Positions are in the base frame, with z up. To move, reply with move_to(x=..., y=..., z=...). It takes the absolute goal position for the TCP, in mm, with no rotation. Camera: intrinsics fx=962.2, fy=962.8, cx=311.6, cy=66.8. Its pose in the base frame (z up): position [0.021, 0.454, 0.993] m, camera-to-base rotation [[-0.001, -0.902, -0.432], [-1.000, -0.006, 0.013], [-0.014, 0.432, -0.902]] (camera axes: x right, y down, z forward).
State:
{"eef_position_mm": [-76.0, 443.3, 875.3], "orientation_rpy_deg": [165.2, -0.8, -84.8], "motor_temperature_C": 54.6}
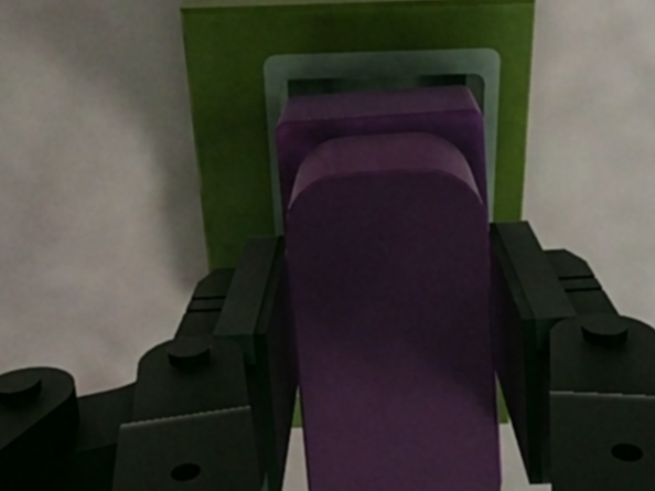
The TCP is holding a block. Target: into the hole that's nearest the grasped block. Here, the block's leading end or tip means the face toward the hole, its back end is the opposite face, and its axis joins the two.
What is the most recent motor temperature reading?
54.6 C

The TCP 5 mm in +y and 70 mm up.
move_to(x=-76.0, y=448.3, z=945.3)

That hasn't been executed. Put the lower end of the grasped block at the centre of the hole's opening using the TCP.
move_to(x=-78.2, y=443.6, z=863.8)
